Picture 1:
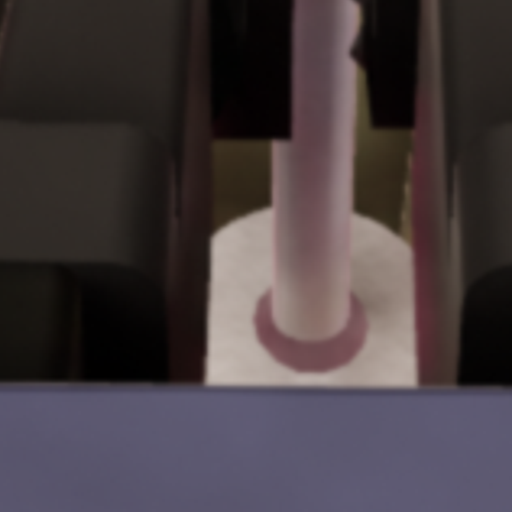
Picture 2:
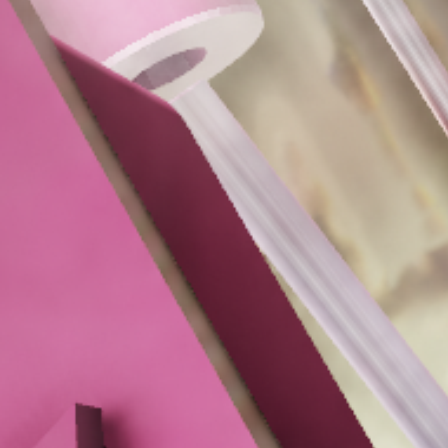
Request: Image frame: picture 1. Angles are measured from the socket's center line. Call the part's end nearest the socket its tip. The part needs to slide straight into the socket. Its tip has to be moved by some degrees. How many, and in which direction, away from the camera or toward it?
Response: 18.5 degrees, away from the camera.

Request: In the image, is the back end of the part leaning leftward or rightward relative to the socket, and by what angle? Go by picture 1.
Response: Leftward, 7.1°

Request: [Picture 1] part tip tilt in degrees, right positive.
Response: 7.1

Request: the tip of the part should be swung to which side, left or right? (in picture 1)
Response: left

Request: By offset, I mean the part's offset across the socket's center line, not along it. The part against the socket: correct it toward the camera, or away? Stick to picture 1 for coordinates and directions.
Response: away
